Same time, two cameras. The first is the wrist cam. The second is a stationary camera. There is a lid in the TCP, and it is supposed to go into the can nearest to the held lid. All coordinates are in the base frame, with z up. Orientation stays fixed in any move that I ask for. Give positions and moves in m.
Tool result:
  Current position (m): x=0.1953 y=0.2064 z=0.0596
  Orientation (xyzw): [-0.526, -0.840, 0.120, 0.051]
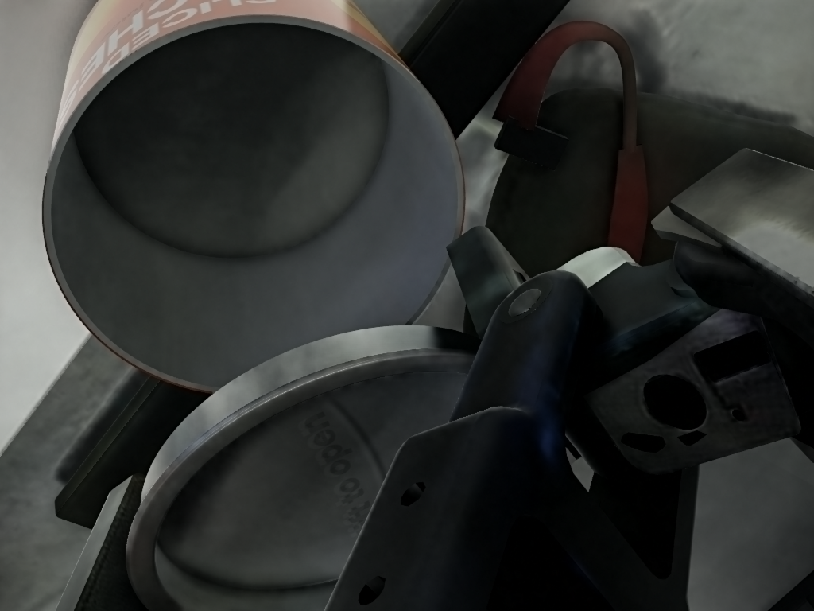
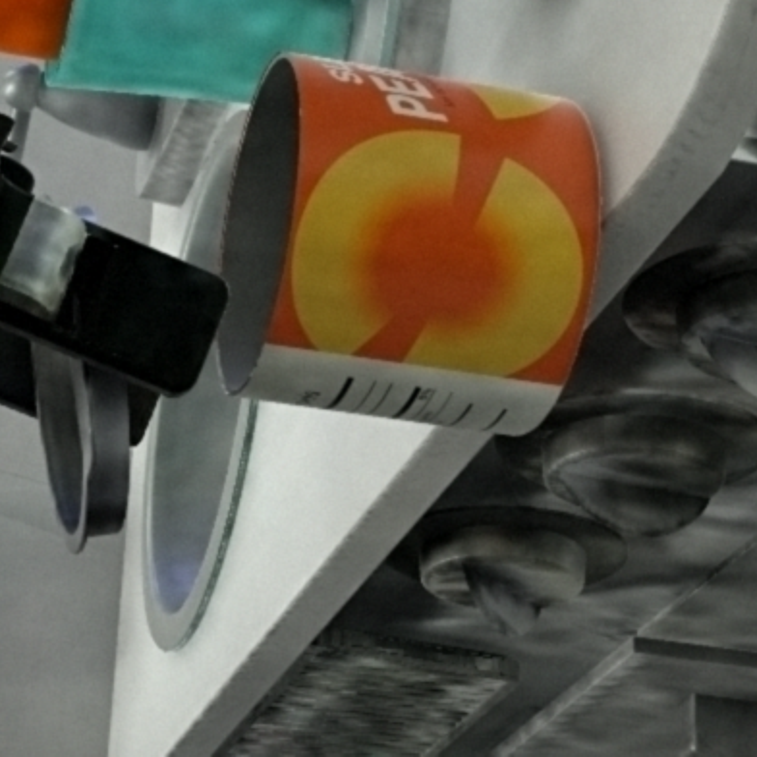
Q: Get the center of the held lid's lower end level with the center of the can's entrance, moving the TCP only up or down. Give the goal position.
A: x=0.1953 y=0.2064 z=0.0356

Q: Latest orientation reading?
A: [-0.526, -0.840, 0.120, 0.051]

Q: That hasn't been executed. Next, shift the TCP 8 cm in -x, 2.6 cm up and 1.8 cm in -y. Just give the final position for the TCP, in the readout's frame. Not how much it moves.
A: x=0.1153 y=0.1884 z=0.0856
